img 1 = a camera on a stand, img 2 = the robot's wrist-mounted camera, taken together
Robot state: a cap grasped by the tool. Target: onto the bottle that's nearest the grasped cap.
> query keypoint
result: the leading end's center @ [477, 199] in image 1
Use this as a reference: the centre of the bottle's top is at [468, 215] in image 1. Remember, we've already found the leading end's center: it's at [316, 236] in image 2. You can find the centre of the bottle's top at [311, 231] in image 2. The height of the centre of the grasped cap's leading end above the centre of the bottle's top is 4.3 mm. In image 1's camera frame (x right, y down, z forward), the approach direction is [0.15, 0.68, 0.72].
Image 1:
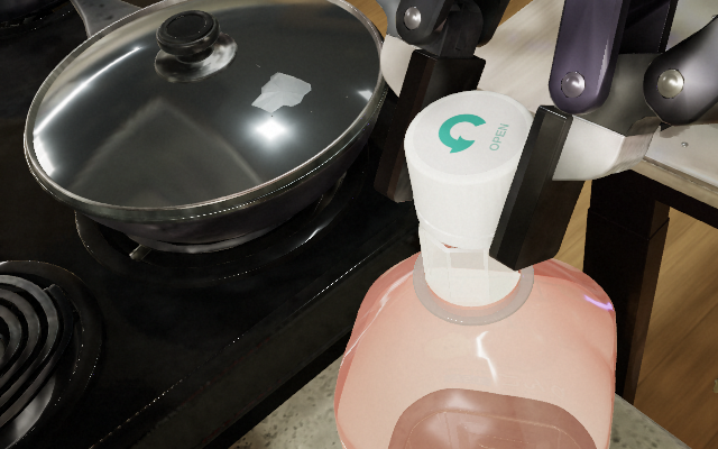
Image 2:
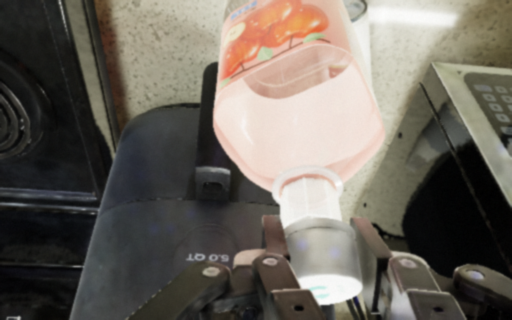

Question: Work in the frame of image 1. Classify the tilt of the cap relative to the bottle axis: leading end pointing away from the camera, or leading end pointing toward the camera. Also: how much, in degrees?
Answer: away, 3 degrees
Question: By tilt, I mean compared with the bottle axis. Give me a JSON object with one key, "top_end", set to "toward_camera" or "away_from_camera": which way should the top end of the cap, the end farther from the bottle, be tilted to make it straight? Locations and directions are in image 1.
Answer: {"top_end": "away_from_camera"}
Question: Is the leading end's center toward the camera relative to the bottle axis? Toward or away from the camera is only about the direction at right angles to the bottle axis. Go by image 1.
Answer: no
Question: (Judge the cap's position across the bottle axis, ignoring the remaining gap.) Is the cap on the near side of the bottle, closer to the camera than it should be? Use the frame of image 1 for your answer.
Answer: No
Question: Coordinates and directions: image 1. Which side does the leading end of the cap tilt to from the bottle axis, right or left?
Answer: right
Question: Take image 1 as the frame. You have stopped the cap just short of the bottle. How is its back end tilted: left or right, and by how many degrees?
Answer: Left, 2°
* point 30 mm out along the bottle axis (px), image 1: [461, 124]
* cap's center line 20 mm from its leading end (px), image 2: [321, 283]
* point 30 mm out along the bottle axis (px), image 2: [320, 299]
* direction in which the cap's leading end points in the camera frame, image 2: [-0.01, -0.77, 0.64]
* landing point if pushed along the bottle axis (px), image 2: [315, 228]
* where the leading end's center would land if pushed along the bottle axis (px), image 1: [478, 211]
